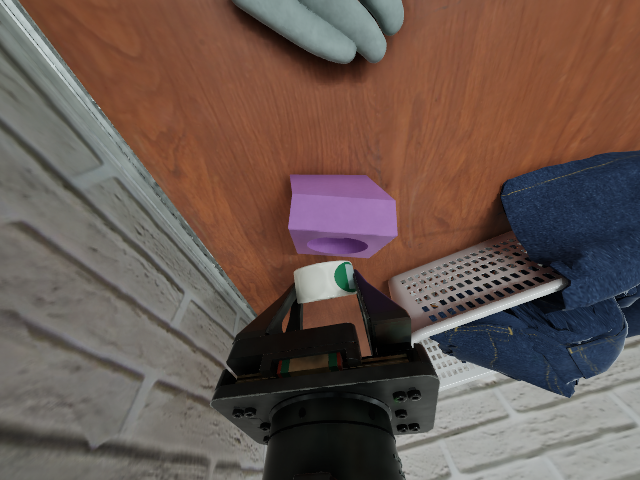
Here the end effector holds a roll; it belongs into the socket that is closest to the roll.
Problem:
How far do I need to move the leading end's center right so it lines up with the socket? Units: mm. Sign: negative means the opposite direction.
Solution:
+12.3

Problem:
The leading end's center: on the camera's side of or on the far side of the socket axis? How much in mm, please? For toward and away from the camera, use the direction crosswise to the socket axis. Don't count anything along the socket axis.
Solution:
Can't tell exactly from this view: probably between 3.0 mm to the camera's side and 11.0 mm to the far side. I'd look again from closer, or from another side.

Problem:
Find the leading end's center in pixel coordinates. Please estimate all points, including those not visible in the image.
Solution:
[322, 267]

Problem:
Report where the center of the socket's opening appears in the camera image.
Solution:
[336, 246]

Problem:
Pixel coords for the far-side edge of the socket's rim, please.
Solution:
[335, 253]

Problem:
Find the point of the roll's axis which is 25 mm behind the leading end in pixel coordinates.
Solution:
[327, 295]

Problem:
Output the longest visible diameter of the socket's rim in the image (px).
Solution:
61 px

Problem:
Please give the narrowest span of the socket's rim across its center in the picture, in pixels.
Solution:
17 px

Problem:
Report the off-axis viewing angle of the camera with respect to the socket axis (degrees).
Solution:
74 degrees

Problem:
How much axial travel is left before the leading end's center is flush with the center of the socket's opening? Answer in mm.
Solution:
18.5 mm

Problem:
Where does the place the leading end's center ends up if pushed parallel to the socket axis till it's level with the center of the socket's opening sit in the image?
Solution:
[323, 248]

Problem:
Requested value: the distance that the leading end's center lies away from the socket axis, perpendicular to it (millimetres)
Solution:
14.3 mm
